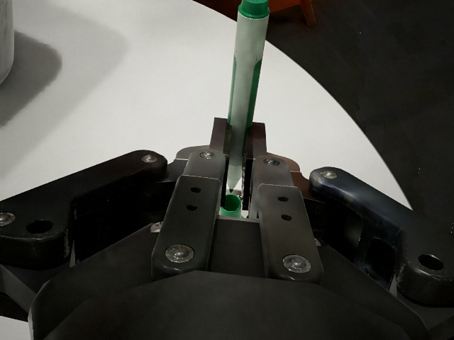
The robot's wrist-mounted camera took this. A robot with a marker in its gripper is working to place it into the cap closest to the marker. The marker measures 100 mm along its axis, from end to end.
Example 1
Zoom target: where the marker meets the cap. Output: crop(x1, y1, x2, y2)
crop(180, 120, 280, 220)
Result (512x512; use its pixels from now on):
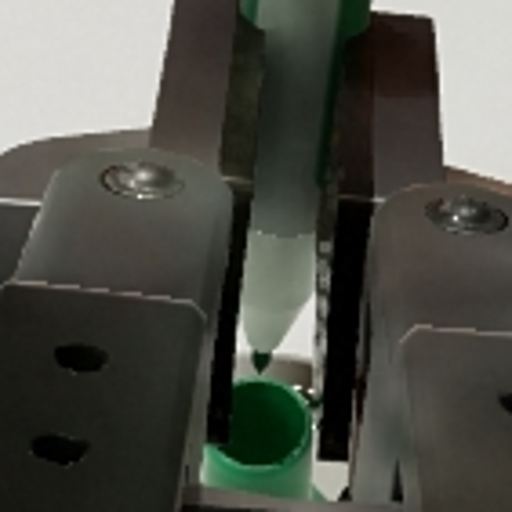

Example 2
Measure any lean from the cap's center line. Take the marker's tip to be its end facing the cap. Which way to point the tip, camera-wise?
Away from the camera.

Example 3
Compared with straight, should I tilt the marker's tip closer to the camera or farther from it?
Farther from the camera.

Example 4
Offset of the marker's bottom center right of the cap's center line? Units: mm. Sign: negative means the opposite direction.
0

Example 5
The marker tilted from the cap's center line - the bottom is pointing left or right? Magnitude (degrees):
left, 5 degrees

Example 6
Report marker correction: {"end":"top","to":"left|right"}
{"end":"top","to":"left"}

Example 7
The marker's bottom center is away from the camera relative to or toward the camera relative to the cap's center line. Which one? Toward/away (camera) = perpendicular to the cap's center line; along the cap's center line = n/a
away

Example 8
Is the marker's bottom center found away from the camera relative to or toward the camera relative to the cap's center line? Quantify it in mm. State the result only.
away, 2 mm
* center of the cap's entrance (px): (257,423)
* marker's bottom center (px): (259,374)
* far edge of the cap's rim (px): (256,381)
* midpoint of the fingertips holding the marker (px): (292,118)
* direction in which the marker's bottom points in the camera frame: [-0.07, 0.67, 0.74]

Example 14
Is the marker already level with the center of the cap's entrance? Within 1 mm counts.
no
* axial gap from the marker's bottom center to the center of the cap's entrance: 5 mm
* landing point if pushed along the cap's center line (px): (259,402)
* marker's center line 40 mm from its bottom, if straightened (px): (257,124)
